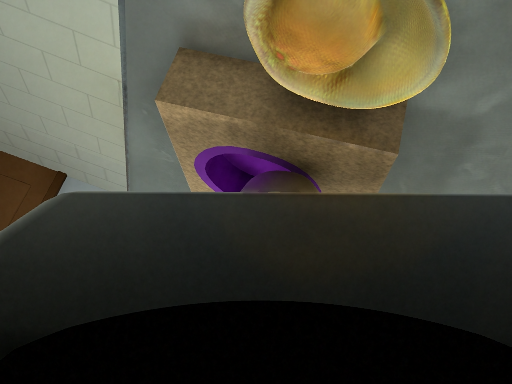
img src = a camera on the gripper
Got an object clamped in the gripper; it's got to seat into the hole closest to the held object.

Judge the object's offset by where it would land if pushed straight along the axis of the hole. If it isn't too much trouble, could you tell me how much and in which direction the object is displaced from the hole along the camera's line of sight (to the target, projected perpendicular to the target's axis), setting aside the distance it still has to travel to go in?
14.2 mm toward the camera
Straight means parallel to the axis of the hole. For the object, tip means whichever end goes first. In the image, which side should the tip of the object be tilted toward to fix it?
Right
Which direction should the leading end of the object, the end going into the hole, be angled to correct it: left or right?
right
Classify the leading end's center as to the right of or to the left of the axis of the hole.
right
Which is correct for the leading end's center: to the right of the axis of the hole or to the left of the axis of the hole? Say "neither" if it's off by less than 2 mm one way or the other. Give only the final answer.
right
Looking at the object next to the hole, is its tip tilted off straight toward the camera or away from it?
Its tip is tilted off away from the camera.
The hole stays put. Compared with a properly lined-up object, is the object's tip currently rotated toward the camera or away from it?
The tip is rotated 22° away from the camera.
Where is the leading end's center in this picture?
(278, 197)
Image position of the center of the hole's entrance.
(256, 184)
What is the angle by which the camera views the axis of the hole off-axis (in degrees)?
65
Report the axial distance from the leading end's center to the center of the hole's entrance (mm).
9.1
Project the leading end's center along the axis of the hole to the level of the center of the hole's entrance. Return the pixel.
(284, 178)
